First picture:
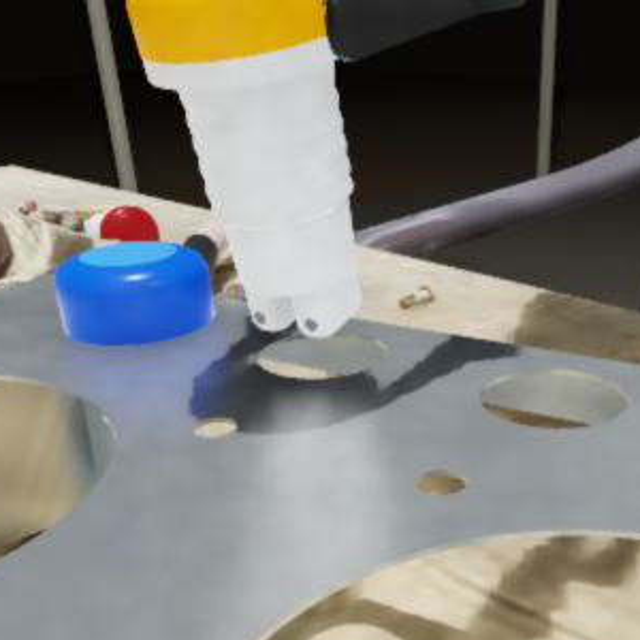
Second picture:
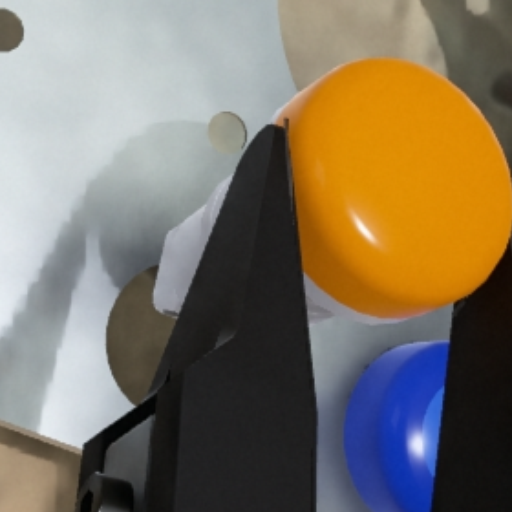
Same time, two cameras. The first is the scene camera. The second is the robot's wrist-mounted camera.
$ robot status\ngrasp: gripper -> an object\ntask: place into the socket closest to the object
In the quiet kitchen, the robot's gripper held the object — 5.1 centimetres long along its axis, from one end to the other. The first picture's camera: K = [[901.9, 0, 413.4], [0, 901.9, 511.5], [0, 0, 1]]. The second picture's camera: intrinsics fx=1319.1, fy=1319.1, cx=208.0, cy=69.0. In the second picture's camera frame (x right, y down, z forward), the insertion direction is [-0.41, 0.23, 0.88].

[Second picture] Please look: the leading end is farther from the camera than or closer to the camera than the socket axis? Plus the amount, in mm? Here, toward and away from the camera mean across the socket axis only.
1 mm farther
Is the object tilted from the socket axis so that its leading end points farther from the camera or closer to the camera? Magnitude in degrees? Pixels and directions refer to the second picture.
6° closer
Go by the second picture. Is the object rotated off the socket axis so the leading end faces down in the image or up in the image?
down
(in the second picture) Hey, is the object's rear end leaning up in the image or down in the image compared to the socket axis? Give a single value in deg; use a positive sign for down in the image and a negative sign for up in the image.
-9
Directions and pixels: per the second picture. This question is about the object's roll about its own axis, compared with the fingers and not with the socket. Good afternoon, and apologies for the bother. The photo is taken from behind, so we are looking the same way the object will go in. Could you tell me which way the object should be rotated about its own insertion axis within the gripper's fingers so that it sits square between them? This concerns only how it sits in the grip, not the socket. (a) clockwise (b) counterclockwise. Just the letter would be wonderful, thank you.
b
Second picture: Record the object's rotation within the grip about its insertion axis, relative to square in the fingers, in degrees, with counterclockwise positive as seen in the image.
-2°
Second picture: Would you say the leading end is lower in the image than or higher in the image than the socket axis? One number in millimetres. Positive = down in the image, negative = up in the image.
-6
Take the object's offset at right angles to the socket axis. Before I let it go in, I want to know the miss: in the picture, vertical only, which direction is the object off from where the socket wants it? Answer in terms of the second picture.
Up
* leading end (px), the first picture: (310, 321)
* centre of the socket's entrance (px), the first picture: (322, 353)
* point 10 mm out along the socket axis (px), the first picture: (317, 294)
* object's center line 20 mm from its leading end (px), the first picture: (282, 194)
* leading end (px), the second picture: (200, 288)
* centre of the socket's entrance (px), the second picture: (180, 341)
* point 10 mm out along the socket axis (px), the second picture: (210, 337)
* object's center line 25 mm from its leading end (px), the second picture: (298, 235)
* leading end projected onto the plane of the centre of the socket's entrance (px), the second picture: (177, 293)
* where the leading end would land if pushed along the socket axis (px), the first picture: (314, 368)
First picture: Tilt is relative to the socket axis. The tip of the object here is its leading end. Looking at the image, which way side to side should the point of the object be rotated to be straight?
Left
